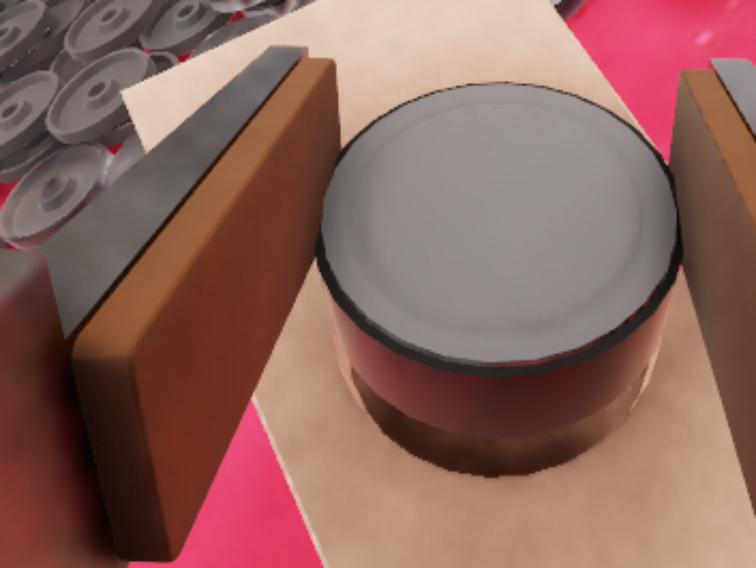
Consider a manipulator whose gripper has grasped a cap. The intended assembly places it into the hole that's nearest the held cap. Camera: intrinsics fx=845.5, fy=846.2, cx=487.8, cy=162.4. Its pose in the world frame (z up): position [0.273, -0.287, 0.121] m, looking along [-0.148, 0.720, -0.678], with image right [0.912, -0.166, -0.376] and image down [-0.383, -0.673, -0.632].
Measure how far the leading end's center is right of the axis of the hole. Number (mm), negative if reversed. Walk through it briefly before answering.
Leading end at [499, 287], hole at [496, 301]
Gap along the axis ≈ 6.4 mm
Pushed straight in, it lands at [500, 304]
Its miss has a component of 3.6 px right
Scale that way ≈ 8.91 px/mm
Offset = 3.6 / 8.91 = 0.4 mm
=> 0.4
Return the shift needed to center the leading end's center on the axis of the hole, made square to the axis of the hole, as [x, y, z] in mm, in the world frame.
[-0.3, 0.4, 0.3]
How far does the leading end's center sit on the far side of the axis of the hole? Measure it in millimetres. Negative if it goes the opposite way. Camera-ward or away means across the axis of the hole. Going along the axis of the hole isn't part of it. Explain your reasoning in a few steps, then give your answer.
Leading end at [499, 287], hole at [496, 301]
Gap along the axis ≈ 6.4 mm
Pushed straight in, it lands at [500, 304]
Its miss has a component of 3.3 px toward the camera
Scale that way ≈ 8.69 px/mm
Offset = 3.3 / 8.69 = 0.4 mm
=> -0.4
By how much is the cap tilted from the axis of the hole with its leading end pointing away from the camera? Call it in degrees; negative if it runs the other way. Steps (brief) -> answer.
Leading end at [499, 287]
10 mm back along its center line: [498, 229]
If it were straight, that would be at [496, 256]
The difference has a component of 28.0 px away from the camera
At about 9.89 px/mm, that's 28.0 / 9.89 = 2.8 mm
Its rear end leans asin(2.8 / 10) = 16° that way, so its leading end points toward the camera
=> -16
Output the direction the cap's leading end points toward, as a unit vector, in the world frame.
[-0.35, 0.08, -0.93]
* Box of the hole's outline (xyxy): [332, 154, 662, 475]
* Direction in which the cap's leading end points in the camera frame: [0.01, 0.67, 0.74]
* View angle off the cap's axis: 34°
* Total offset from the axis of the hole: 0.6 mm
